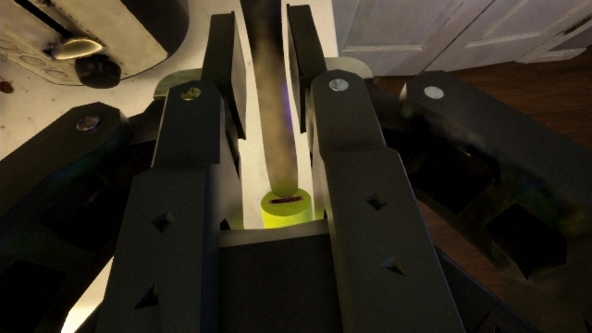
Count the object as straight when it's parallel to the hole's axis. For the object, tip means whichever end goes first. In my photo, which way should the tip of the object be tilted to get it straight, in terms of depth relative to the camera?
Toward the camera

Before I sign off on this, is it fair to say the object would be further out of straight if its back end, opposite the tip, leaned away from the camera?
No
